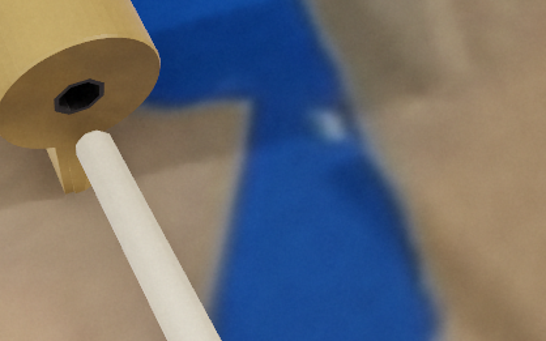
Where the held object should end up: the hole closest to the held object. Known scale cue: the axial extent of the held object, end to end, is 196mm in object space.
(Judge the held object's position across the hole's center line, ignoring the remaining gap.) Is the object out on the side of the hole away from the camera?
No
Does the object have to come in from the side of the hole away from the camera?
No
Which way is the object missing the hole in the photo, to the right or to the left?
It's missing it to the left.
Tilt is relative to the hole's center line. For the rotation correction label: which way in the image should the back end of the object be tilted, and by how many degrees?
Left, 2°
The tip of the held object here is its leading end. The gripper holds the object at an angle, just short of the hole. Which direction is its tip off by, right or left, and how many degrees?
Left, 2 degrees
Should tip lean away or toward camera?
toward
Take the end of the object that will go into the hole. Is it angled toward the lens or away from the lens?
Away from the lens
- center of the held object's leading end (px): (90, 140)
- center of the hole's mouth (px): (79, 97)
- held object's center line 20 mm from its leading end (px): (138, 233)
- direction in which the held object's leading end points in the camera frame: [-0.36, -0.74, 0.57]
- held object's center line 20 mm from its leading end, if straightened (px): (137, 241)
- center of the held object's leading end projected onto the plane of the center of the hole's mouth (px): (70, 95)
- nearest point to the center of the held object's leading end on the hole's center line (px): (99, 140)
